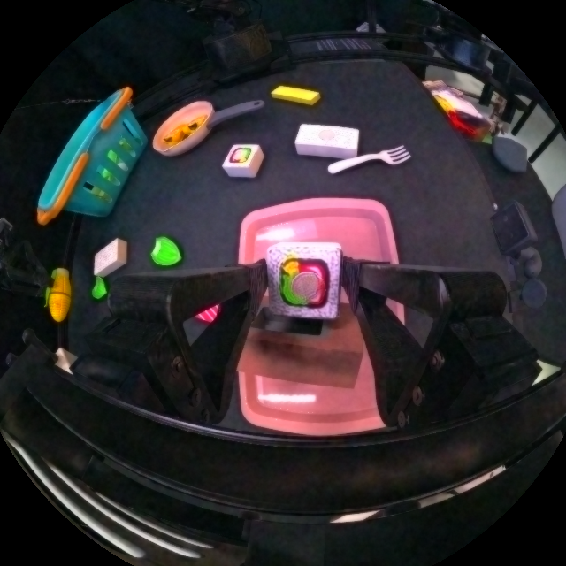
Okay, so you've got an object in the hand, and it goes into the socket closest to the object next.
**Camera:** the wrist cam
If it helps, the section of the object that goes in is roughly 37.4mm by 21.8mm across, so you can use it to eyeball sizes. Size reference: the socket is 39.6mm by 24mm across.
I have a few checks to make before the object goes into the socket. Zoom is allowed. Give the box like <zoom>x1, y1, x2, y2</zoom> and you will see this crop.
<zoom>230, 190, 400, 360</zoom>
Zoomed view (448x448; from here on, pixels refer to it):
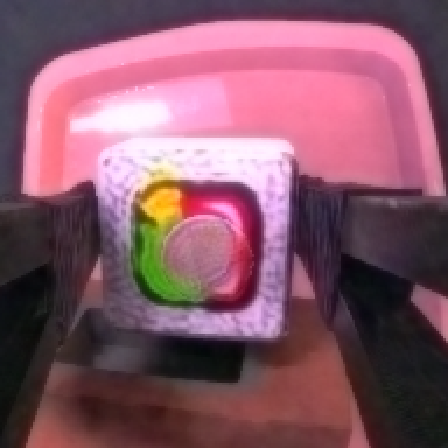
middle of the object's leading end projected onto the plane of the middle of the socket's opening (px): [198, 343]
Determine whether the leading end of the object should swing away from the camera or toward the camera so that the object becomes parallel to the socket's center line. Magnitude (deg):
away, 8 degrees
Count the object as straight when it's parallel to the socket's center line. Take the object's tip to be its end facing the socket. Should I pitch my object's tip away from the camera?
Yes.
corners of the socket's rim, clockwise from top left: [87, 306], [249, 323], [238, 385], [51, 361]
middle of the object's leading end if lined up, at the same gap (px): [154, 319]
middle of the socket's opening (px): [155, 342]
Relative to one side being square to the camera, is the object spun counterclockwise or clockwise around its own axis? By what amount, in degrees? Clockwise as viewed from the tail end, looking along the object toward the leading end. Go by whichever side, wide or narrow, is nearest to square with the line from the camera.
clockwise, 6 degrees
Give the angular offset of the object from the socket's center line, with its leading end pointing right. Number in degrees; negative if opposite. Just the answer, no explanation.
-1
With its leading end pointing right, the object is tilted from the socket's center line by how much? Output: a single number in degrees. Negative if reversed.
-1
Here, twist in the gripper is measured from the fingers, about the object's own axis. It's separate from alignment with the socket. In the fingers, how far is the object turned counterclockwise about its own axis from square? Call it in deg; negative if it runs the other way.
-7
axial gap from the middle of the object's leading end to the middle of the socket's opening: 6.0 mm
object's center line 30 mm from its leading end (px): [202, 181]
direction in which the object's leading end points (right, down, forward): [0.01, 0.96, 0.27]
